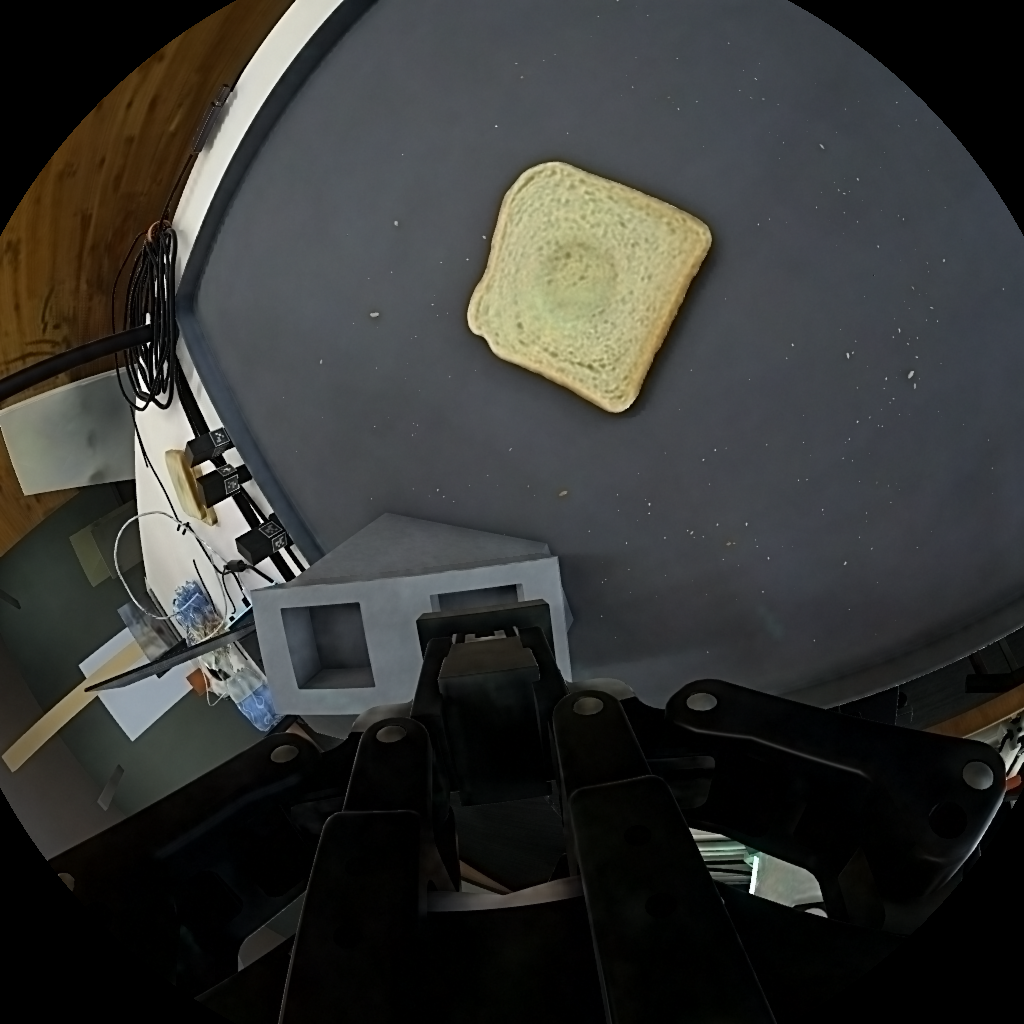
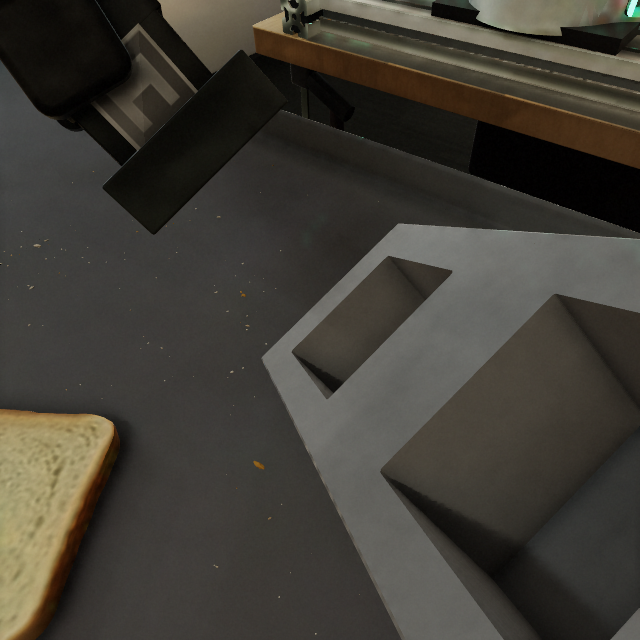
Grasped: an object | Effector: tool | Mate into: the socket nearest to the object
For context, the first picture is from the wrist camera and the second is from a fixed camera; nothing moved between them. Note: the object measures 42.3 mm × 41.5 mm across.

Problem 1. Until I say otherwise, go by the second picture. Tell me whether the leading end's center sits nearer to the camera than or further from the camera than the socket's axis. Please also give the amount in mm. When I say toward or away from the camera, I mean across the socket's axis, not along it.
further, 1.7 mm
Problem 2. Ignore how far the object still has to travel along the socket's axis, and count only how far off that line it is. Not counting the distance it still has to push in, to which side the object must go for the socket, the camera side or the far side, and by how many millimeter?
To the camera side, 1.7 mm.
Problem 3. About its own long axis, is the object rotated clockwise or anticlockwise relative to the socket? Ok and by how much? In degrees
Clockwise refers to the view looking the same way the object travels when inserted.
clockwise, 0.2 deg
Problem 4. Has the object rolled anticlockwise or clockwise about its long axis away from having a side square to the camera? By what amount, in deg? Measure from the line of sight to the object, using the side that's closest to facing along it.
anticlockwise, 4.7 deg
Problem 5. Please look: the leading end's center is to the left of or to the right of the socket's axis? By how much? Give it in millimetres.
left, 2.5 mm
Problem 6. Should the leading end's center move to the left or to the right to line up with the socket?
right
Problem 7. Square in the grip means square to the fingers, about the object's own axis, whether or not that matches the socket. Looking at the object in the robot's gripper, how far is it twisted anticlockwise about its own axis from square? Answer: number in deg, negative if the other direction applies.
-0.3
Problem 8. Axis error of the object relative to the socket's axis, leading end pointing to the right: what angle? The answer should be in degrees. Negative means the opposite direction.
1.2
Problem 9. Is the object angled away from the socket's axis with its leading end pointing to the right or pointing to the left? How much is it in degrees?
right, 1.2 deg
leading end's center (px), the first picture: (490, 663)
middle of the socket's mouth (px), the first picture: (482, 634)
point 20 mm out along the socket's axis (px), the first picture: (483, 644)
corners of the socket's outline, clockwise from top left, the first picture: (429, 594), (523, 583), (534, 669), (443, 681)
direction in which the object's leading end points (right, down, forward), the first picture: [-0.08, 0.09, 0.99]
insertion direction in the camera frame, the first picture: [-0.09, 0.07, 0.99]
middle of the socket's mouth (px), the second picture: (362, 316)
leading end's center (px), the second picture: (216, 173)
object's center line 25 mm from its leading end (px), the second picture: (139, 93)
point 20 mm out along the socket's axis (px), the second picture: (315, 266)
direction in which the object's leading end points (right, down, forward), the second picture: [0.67, 0.67, 0.33]
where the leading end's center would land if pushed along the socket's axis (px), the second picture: (354, 321)
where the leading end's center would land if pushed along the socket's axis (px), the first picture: (485, 629)
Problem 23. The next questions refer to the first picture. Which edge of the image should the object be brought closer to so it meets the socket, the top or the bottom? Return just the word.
bottom
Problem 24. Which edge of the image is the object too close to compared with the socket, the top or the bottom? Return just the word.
top
